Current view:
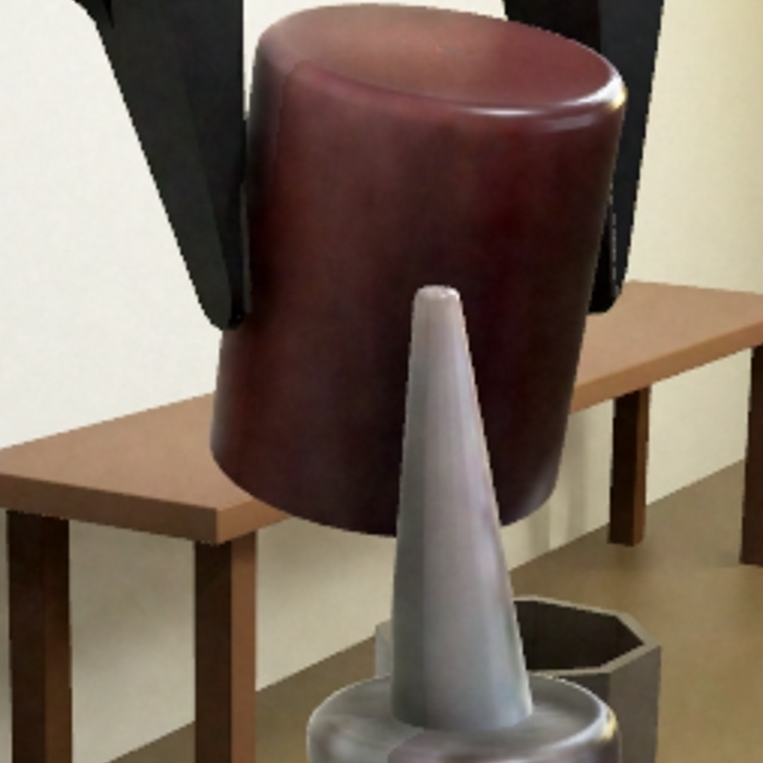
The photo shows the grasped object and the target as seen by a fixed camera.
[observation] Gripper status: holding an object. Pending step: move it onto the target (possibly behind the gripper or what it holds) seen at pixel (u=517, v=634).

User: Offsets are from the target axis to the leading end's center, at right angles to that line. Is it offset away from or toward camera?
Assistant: Toward

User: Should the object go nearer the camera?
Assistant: No

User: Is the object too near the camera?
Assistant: Yes

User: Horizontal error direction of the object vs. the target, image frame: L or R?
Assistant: L

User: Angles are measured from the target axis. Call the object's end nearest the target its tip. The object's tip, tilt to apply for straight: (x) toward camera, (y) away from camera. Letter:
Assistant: x

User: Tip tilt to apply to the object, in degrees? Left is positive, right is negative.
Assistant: -6.0°

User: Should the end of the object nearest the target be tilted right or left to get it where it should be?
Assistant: right
